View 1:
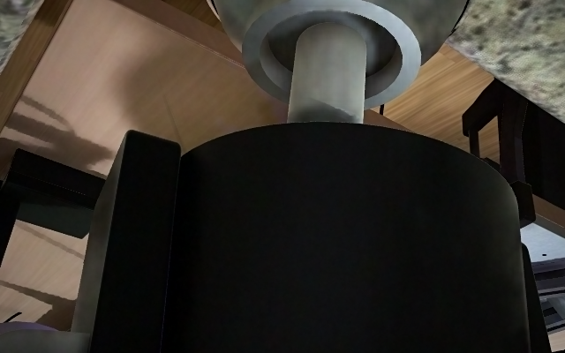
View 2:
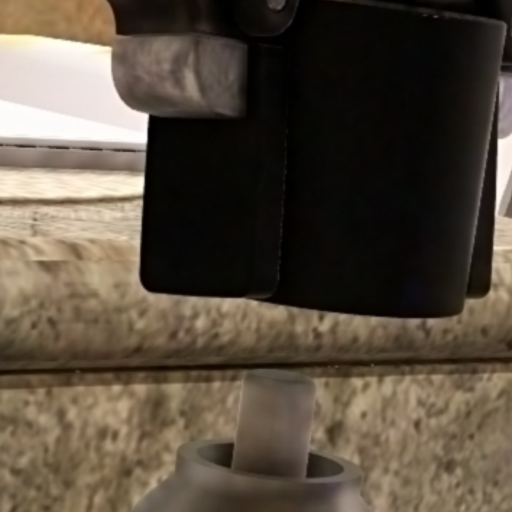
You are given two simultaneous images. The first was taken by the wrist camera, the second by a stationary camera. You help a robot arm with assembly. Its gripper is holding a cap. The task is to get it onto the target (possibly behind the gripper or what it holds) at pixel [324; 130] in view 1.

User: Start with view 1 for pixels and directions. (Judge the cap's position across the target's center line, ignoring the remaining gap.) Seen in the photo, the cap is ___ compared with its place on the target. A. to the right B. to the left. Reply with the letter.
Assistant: A

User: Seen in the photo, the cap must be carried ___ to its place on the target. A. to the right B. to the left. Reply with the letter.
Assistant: B

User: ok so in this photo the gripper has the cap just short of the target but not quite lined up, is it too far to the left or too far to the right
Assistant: too far to the right

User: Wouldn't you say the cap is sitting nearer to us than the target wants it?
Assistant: No

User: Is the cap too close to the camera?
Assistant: No.
